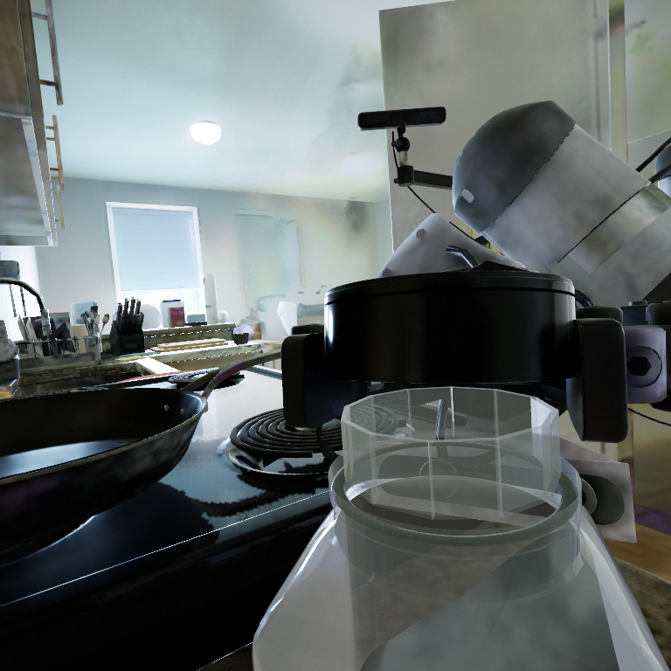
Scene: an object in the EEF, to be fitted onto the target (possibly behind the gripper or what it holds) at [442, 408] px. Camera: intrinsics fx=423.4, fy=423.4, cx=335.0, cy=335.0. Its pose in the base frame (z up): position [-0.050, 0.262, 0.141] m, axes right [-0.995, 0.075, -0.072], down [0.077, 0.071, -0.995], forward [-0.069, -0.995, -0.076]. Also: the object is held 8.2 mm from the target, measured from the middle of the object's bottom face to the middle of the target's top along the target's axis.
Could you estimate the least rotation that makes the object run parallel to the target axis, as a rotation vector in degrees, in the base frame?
[-6, 4, 0]
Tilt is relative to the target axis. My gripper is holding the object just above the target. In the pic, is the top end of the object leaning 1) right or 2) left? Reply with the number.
1
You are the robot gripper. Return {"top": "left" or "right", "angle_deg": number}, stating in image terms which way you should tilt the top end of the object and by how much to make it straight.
{"top": "left", "angle_deg": 2}
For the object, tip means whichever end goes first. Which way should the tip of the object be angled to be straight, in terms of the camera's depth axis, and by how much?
Away from the camera, 7°
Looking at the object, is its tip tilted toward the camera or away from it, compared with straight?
toward
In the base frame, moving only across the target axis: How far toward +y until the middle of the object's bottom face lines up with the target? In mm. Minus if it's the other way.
-0.4
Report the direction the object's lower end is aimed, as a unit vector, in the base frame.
[0.06, 0.10, -0.99]
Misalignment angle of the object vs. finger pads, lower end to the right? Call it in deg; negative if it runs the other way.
0
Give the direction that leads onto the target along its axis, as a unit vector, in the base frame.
[0.00, 0.00, -1.00]
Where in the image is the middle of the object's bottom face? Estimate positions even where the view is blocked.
(442, 374)
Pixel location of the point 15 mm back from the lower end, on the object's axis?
(441, 310)
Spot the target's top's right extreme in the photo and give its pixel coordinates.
(556, 406)
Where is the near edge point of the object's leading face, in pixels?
(443, 383)
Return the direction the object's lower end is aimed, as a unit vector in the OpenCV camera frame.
[0.02, 1.00, -0.03]
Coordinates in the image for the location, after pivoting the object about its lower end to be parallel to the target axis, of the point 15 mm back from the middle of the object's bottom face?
(439, 310)
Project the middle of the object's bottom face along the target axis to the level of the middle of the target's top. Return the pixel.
(444, 408)
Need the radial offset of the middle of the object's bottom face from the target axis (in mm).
0.5 mm
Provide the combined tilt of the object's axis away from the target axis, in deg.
7°
